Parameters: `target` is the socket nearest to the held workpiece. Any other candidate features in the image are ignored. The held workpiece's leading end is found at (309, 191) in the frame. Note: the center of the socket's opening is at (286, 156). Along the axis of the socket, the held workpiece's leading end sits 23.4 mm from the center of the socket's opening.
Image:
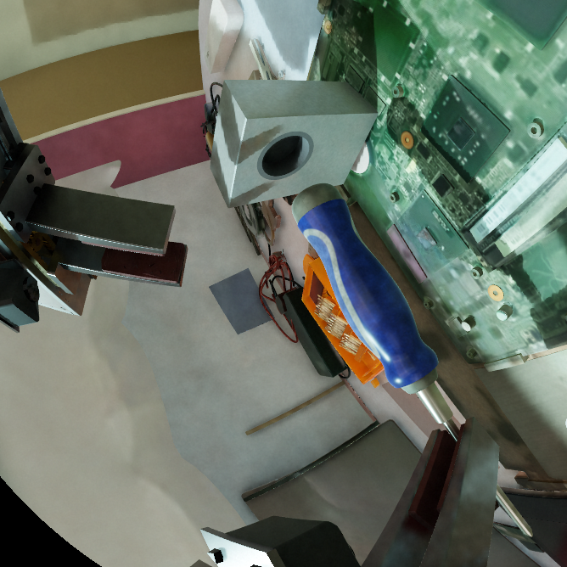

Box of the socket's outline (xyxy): [261, 135, 309, 176]
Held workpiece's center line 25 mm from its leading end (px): (336, 240)
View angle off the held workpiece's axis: 66 degrees
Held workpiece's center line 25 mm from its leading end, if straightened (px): (340, 234)
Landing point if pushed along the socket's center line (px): (286, 157)
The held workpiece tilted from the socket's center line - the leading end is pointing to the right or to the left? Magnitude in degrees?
6 degrees right
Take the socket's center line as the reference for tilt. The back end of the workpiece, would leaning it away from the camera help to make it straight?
No
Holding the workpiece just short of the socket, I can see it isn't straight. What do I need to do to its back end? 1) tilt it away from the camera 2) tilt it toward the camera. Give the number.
2
